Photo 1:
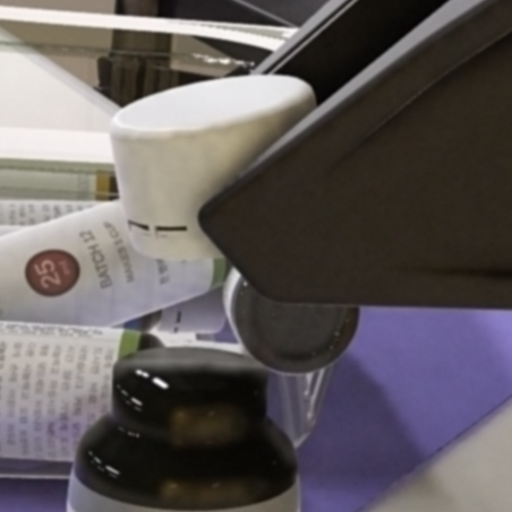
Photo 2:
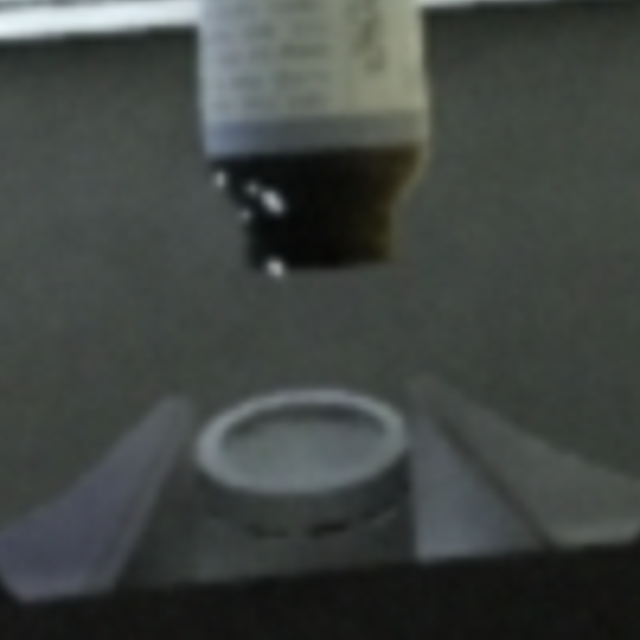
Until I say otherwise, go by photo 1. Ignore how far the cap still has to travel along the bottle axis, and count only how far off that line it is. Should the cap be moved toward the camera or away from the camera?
toward the camera

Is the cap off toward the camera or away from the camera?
away from the camera

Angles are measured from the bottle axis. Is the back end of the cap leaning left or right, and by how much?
Left, 13.1°

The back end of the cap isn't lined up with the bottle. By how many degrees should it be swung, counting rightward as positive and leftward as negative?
+13.1°

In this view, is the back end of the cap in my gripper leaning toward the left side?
Yes

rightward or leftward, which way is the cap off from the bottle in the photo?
rightward

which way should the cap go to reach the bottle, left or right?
left

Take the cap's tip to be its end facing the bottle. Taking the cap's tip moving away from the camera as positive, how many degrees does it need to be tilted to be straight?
-2.8°
